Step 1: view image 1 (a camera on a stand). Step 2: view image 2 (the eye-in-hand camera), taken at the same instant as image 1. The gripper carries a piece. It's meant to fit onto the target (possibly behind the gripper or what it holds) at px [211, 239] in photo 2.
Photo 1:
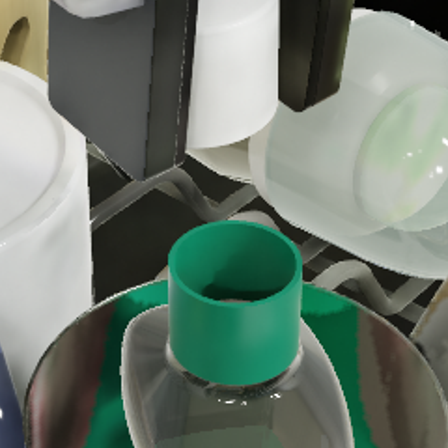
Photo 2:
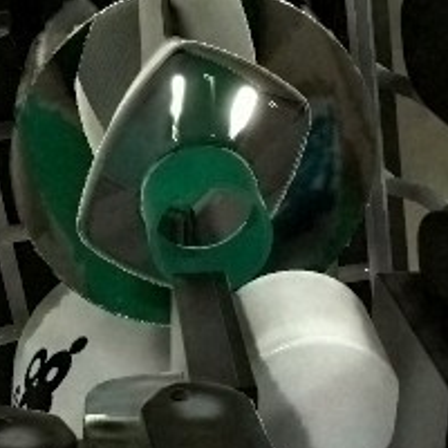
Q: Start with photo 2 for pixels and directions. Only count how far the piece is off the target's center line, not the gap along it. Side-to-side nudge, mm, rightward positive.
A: -7 mm

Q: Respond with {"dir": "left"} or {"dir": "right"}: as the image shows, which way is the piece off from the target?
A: {"dir": "right"}

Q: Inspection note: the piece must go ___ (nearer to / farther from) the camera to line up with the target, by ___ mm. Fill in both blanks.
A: Nearer to, 4 mm
